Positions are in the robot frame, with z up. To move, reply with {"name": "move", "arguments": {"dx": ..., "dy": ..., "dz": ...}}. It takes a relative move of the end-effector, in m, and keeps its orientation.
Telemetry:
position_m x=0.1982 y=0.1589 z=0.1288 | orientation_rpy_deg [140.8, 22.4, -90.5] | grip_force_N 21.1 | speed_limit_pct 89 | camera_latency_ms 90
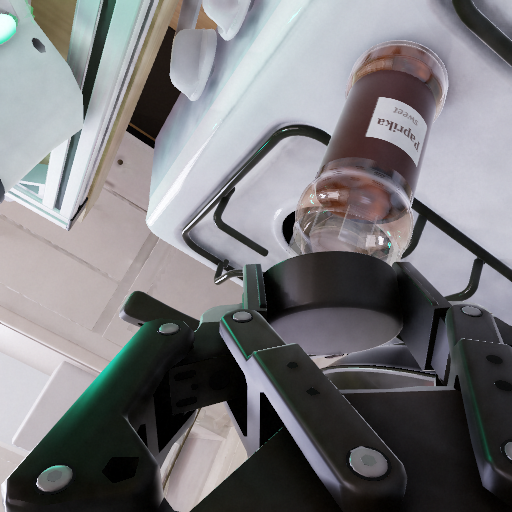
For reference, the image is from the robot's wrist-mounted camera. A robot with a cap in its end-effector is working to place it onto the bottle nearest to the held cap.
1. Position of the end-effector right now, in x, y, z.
x=0.1982 y=0.1589 z=0.1288
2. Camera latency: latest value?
90 ms
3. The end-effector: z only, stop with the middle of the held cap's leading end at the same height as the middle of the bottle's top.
{"name": "move", "arguments": {"dx": 0.0000, "dy": 0.0000, "dz": -0.0132}}
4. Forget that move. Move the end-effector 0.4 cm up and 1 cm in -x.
{"name": "move", "arguments": {"dx": -0.0100, "dy": 0.0000, "dz": 0.0040}}
